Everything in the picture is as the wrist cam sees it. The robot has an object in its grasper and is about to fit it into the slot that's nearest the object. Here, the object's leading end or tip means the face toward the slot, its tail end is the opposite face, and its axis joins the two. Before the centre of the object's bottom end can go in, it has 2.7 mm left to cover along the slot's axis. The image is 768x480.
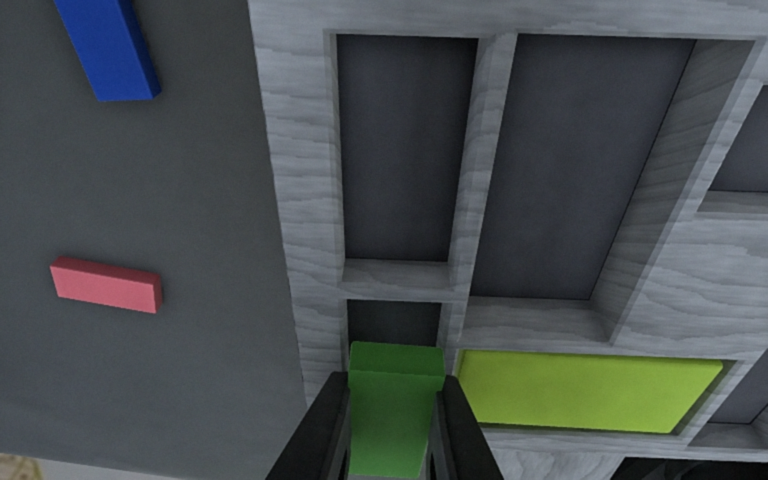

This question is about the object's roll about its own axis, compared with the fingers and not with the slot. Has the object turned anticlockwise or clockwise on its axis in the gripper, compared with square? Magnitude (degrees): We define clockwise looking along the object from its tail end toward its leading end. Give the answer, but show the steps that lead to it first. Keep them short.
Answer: Across its leading end, its midline runs from [348, 398] to [429, 404]
Square in the fingers, that would run from [348, 399] to [429, 403]
So it's rolled about 2° clockwise
=> Clockwise, 2 degrees

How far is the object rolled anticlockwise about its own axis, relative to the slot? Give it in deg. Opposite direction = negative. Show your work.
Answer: Across its leading end, its midline runs from [348, 398] to [429, 404]
Matched to the slot, that would run from [348, 400] to [429, 403]
So it's rolled about 3° clockwise
=> -3

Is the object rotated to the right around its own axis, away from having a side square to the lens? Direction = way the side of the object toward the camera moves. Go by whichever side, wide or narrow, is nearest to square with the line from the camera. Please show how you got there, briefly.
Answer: Across its leading end, its midline runs from [348, 398] to [429, 404]
Square to the camera, that would run from [348, 400] to [429, 403]
So it's rolled about 4° to the right
=> Yes

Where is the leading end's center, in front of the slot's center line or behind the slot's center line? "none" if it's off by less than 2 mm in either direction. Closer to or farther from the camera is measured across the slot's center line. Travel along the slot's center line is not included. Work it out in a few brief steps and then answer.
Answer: Leading end at [389, 401], slot at [391, 373]
Gap along the axis ≈ 2.7 mm
Pushed straight in, it lands at [389, 391]
Its miss has a component of 18.3 px away from the viewer
Scale that way ≈ 2.56 px/mm
Offset = 18.3 / 2.56 = 7.1 mm
=> Behind

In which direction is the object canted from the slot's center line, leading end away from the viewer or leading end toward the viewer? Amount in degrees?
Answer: 0 degrees

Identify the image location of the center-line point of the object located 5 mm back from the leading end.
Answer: [388, 421]

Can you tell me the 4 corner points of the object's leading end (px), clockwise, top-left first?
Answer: [351, 339], [443, 345], [418, 450], [346, 445]

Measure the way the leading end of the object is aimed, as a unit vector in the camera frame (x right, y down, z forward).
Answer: [0.03, -0.61, 0.79]

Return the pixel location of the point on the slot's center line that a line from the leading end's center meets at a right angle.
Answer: [391, 383]
